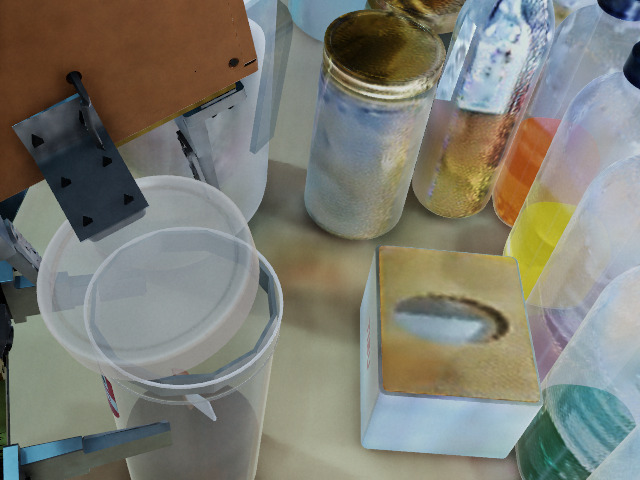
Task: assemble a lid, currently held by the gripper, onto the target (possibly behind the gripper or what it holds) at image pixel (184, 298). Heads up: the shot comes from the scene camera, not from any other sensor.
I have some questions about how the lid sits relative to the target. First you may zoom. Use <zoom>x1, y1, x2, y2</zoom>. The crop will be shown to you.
<zoom>0, 100, 380, 480</zoom>
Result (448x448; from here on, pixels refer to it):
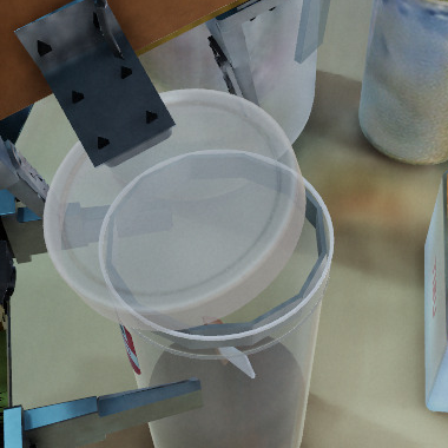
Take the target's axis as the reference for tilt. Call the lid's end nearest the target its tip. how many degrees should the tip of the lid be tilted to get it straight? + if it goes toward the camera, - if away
+5.3°
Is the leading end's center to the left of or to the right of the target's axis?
Left
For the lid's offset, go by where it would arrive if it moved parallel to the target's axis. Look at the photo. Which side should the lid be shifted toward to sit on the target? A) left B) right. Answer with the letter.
B
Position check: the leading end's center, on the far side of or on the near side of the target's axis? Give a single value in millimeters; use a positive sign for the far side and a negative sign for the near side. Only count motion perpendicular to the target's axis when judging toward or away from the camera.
-1.0
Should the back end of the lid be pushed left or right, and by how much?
Right, 13.5°
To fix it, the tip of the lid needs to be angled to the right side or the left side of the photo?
It needs to be angled to the left side.
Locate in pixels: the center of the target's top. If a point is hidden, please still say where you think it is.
x=218, y=234
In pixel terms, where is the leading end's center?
x=183, y=213
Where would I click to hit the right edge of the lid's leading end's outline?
x=304, y=187
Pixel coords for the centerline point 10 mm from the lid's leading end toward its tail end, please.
x=175, y=200
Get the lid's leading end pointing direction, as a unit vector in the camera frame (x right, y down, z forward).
[0.11, 0.54, 0.84]
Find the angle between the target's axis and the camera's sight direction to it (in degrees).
35.6
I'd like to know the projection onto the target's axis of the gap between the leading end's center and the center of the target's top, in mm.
17.6
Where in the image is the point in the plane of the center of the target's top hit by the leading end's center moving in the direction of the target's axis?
x=185, y=239
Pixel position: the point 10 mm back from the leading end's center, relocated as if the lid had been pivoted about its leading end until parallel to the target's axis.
x=181, y=197
